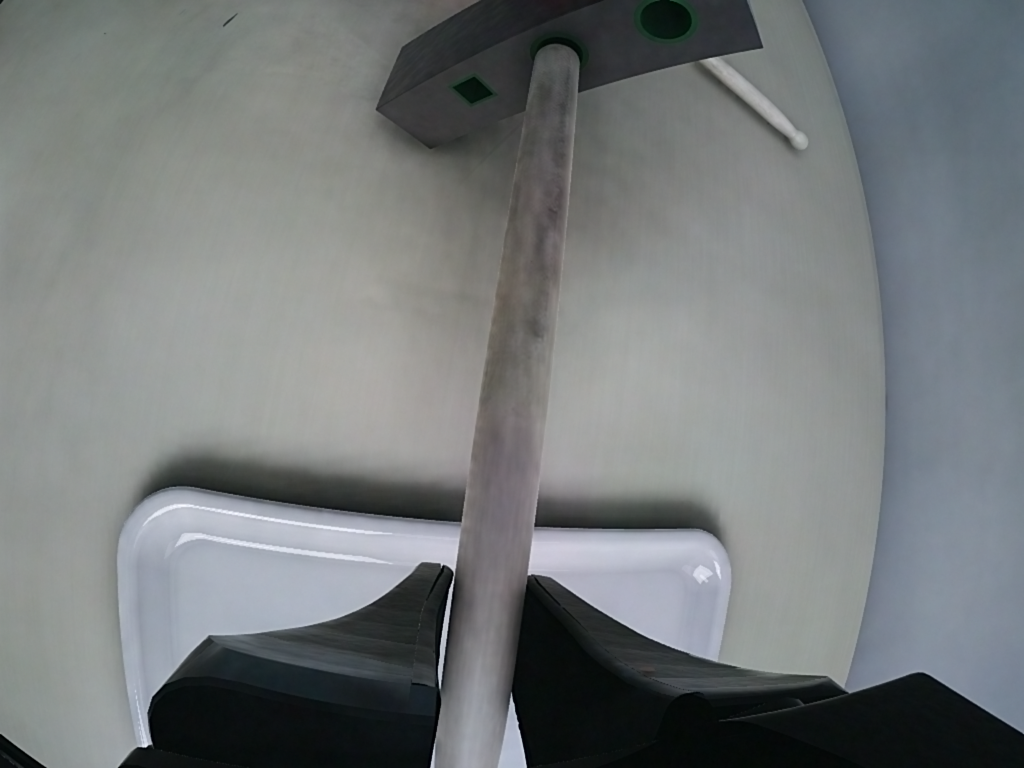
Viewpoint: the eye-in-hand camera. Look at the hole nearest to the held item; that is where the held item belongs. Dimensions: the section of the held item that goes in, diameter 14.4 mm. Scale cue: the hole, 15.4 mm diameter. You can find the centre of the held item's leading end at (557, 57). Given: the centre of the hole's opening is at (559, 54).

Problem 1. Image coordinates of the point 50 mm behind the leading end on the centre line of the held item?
(544, 164)
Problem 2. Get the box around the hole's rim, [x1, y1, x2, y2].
[535, 37, 583, 70]
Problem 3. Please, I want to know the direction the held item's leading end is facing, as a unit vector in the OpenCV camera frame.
[0.13, -0.96, 0.26]
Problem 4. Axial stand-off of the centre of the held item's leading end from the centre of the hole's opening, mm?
1.5 mm
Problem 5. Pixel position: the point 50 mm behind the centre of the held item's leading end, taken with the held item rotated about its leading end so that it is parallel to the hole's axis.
(539, 173)
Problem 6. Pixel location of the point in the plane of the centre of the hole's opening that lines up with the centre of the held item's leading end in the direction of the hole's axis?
(558, 54)
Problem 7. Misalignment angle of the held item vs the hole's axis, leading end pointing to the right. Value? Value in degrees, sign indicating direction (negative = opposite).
-1
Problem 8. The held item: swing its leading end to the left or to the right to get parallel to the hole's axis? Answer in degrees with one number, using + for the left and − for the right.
-1
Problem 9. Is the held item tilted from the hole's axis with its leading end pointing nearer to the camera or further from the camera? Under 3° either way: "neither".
Further
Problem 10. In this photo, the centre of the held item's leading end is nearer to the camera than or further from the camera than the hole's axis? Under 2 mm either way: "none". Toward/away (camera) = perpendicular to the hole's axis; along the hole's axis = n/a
none
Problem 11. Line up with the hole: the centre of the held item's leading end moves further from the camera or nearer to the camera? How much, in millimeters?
Nearer, 0.3 mm
